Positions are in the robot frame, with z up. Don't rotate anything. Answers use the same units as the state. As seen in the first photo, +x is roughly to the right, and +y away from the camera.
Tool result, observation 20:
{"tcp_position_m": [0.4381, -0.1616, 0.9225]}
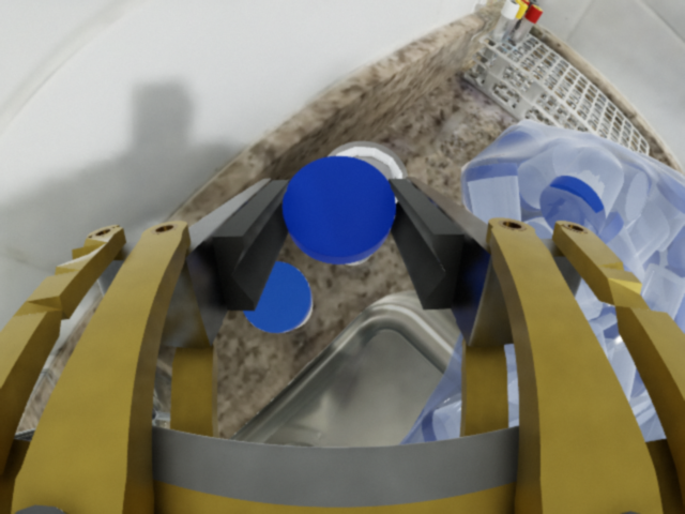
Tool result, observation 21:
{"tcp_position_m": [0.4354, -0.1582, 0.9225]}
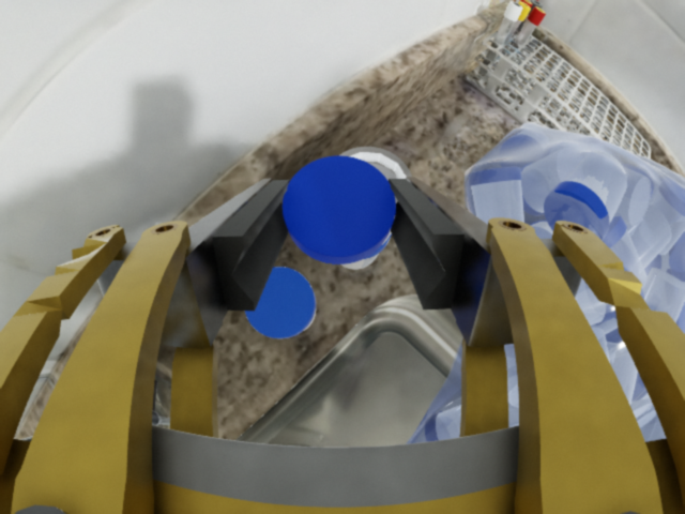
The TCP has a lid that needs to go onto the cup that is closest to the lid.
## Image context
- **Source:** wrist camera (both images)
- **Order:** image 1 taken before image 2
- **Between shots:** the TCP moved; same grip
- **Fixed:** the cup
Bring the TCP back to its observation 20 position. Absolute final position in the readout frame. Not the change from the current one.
[0.4381, -0.1616, 0.9225]
